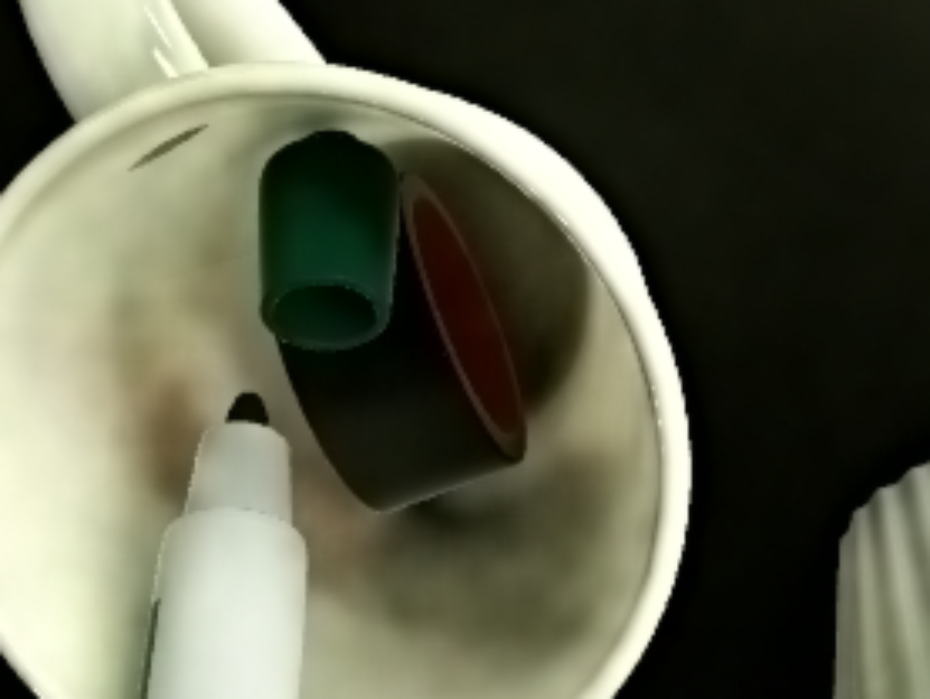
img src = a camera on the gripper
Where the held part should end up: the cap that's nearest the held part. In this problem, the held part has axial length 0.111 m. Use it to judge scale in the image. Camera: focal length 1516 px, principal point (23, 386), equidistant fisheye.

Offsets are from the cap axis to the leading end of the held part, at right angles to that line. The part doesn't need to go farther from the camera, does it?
No, it doesn't.

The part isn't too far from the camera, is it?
Yes, it is.

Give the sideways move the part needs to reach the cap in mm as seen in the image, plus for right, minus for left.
+8 mm

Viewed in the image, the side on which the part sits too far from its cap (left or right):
Left

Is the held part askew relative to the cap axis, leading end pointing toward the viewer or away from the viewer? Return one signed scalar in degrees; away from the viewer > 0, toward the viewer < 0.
2.6
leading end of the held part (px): (249, 398)
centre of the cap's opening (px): (324, 316)
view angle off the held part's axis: 55.2°
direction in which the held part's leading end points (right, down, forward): [0.16, -0.81, 0.56]
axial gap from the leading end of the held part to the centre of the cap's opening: 10 mm
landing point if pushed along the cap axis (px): (256, 333)
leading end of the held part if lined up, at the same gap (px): (319, 382)
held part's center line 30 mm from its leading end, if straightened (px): (223, 616)
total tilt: 2.8°
